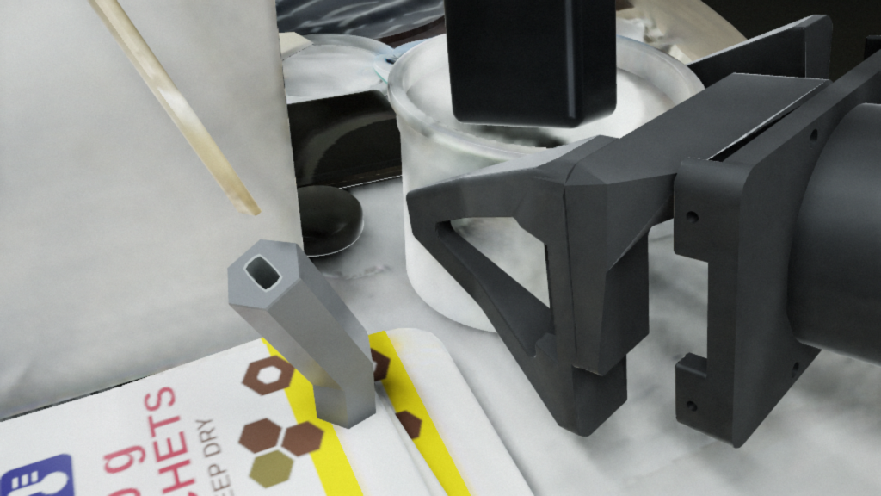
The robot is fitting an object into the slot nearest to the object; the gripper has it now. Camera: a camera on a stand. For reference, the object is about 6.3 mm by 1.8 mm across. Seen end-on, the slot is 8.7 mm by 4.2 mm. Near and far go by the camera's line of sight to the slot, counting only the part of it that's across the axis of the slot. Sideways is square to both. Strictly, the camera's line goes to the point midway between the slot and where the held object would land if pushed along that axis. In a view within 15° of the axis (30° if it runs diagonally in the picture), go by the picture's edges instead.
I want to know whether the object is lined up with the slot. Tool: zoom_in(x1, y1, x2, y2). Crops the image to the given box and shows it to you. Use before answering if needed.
zoom_in(90, 70, 380, 360)
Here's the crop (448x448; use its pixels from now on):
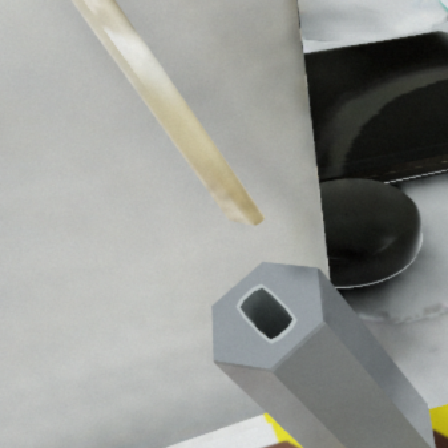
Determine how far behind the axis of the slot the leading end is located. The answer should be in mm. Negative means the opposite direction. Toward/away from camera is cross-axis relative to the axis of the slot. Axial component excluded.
1.9
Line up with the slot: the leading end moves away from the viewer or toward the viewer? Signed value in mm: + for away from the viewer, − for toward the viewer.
-1.9
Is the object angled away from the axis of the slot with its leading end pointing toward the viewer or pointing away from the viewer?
toward
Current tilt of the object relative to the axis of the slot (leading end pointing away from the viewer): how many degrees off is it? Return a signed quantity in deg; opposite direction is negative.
-14
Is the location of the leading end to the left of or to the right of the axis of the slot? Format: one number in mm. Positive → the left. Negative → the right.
-5.8
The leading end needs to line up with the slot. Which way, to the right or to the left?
left
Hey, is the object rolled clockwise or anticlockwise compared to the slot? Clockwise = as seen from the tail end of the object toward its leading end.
anticlockwise
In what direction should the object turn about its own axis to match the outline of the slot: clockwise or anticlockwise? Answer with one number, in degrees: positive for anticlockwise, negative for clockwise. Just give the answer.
-17
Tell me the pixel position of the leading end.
(246, 218)
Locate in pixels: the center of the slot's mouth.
(266, 313)
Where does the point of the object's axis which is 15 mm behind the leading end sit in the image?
(177, 119)
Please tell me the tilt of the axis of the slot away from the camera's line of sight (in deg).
45
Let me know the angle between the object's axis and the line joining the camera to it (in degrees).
63
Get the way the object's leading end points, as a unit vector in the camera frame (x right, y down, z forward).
[0.37, 0.71, 0.60]
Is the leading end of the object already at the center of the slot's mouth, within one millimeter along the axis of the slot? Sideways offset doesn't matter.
no
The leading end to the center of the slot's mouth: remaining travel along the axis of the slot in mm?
12.7 mm
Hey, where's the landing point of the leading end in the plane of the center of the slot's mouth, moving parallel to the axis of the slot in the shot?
(294, 275)
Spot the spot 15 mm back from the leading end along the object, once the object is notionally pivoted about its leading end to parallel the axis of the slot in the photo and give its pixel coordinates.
(179, 138)
